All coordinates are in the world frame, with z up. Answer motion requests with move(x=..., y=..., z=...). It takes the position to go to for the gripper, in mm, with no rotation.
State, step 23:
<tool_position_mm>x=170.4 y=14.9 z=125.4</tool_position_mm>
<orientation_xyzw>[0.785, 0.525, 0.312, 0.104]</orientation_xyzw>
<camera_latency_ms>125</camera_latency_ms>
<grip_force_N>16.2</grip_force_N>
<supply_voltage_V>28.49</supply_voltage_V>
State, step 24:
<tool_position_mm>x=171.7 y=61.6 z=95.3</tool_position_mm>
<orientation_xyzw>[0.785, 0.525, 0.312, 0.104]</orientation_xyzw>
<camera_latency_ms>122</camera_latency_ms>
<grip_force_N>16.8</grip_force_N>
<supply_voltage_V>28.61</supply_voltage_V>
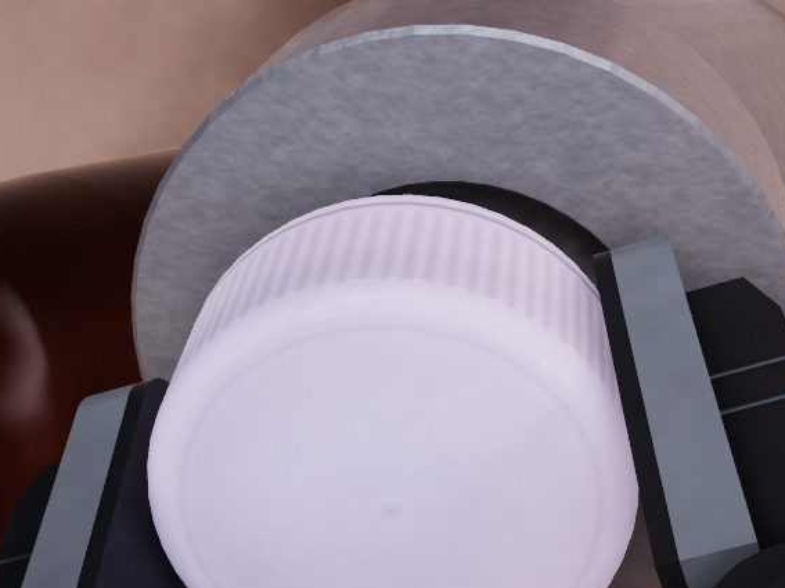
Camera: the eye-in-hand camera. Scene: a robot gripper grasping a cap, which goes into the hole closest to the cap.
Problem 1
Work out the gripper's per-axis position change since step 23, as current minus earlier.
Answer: x=1.3 y=46.7 z=-30.1
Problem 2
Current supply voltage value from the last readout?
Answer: 28.61 V
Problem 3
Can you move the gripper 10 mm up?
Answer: move(x=171.7, y=61.6, z=105.3)
